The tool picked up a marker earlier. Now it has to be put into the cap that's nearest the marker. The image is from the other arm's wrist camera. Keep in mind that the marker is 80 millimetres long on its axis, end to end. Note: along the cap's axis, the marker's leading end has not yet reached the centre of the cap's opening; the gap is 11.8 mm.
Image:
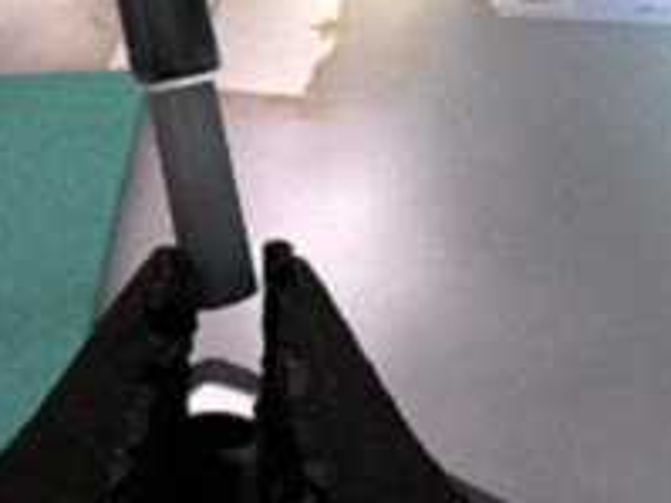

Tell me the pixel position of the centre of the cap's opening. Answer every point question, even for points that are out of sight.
(217, 430)
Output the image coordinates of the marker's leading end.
(224, 298)
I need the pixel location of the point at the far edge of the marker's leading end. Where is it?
(224, 289)
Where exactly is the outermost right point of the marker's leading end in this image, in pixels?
(259, 289)
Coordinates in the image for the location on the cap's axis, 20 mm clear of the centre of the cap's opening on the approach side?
(225, 225)
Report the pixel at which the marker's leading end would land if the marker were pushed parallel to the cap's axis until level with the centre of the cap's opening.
(219, 416)
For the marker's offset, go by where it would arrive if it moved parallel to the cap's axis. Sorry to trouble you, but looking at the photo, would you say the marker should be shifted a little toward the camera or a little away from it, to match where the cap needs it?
toward
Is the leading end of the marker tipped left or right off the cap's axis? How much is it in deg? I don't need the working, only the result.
right, 15 degrees
